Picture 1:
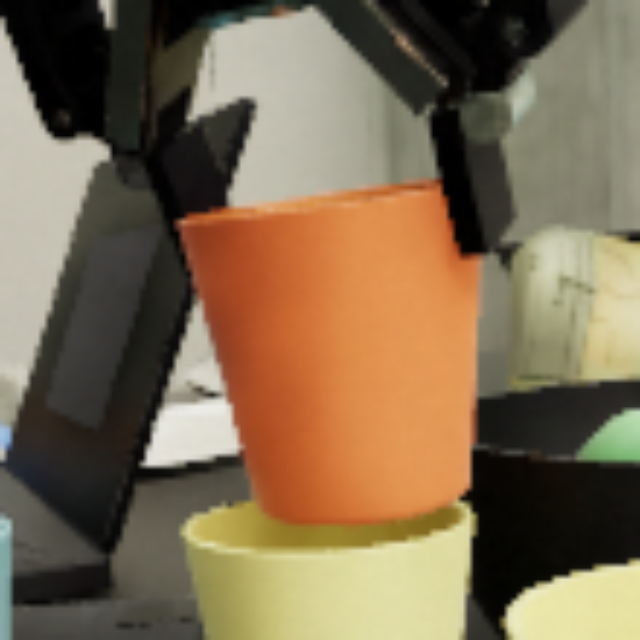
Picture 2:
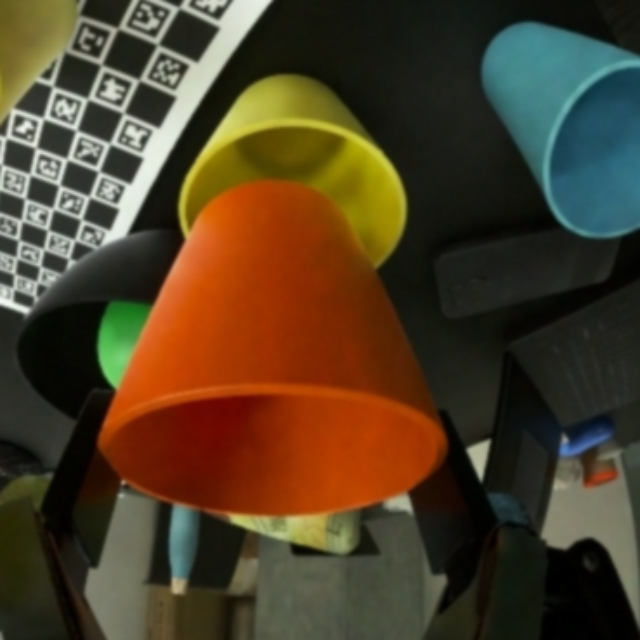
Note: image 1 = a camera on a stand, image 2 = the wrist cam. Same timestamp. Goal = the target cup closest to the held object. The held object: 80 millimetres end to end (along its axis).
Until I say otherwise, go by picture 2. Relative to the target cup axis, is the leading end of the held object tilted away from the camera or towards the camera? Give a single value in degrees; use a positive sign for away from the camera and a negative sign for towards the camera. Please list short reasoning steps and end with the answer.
If it were straight, the held object would be seen about 43° from end-on
It's seen about 38° from end-on
Its tail end leans 43 - 38 = 5° towards the camera, so its leading end points away from the camera
Final answer: 5

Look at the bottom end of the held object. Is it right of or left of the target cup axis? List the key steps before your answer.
Leading end at (272, 250), target cup at (293, 223)
Gap along the axis ≈ 4.3 mm
Pushed straight in, it lands at (273, 242)
Its miss has a component of 20.6 px left
Scale that way ≈ 2.88 px/mm
Offset = 20.6 / 2.88 = 7.2 mm
Final answer: left

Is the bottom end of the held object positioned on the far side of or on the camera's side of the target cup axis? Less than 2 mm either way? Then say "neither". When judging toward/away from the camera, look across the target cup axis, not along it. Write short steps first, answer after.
Picture 2: leading end at (272, 250), target cup at (293, 223)
Picture 1: leading end at (362, 497), target cup at (326, 518)
Let g be the gap along the axis, d the offset away from picture 2's camera, and s the offset to the right in picture 2
s ≈ -7.1 mm
In picture 2 it looks 9.4 mm out along the axis: 0.63 g + 0.78 d + 0.03 s = 9.4
In picture 1 it looks 5.3 mm out along the axis: 0.98 g + 0.19 d + 0.09 s = 5.3
Solving: g = 4.4 mm, d = 8.8 mm
Final answer: far side

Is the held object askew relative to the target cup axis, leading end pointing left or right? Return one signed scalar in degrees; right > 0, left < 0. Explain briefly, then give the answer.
Leading end at (272, 250)
50 mm back along its center line: (273, 368)
If it were straight, that would be at (269, 376)
The difference has a component of 4.2 px right
At about 3.72 px/mm, that's 4.2 / 3.72 = 1.1 mm
Its tail end leans asin(1.1 / 50) = 1° that way, so its leading end points left
Final answer: -1
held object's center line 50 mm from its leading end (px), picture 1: (341, 315)
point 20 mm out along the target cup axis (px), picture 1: (321, 446)
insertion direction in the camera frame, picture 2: [0.05, -0.87, 0.49]
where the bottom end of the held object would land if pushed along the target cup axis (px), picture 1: (363, 512)

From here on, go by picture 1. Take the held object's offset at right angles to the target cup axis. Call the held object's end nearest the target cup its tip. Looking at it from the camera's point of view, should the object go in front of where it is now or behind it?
front
